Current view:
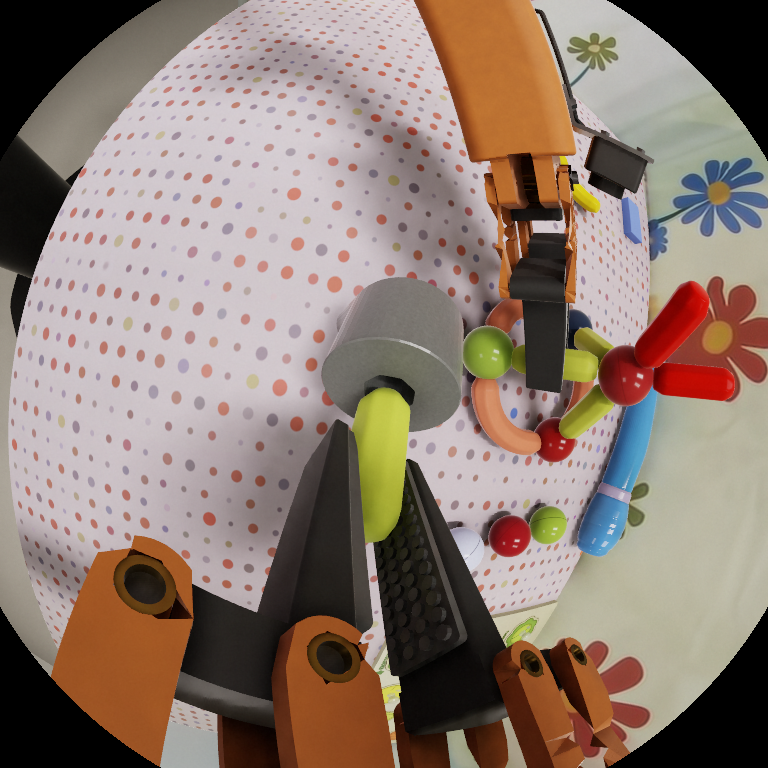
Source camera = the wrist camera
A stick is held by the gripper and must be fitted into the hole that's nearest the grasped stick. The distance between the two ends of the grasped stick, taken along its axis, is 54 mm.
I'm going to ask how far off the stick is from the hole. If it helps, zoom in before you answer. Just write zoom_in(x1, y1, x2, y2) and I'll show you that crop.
zoom_in(290, 380, 510, 600)
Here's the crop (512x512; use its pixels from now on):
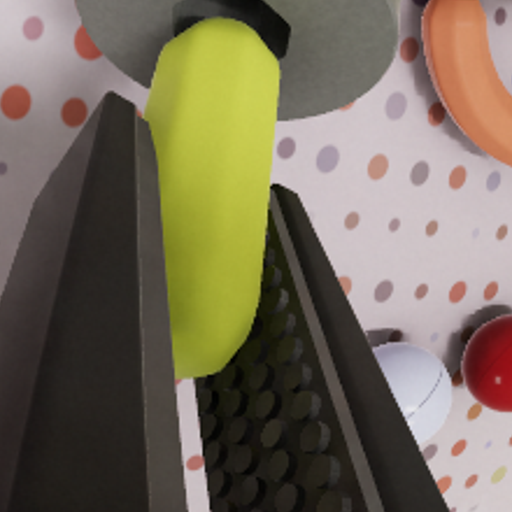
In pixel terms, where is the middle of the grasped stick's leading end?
(223, 47)
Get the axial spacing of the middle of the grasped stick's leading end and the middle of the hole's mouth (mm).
2.2
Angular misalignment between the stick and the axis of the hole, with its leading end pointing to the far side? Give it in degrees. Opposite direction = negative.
13
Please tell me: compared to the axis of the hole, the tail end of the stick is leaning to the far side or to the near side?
near side
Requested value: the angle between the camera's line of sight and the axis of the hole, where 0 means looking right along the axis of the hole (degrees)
52
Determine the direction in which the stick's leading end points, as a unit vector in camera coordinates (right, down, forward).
[0.12, -0.59, 0.80]
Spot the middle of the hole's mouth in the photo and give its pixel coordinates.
(230, 31)
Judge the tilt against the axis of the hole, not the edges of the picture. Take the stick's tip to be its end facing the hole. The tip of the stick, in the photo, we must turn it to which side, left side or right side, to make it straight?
right
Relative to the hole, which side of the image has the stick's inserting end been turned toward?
Left
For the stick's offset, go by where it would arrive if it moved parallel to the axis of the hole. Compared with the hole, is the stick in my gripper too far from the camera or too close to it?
It's too far from the camera.
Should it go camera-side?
Yes.
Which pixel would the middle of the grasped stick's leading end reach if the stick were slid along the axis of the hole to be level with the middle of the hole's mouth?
(226, 36)
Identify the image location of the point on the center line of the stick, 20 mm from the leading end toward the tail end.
(206, 138)
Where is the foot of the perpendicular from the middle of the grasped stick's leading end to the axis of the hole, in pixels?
(227, 42)
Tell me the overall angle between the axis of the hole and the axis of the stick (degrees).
14
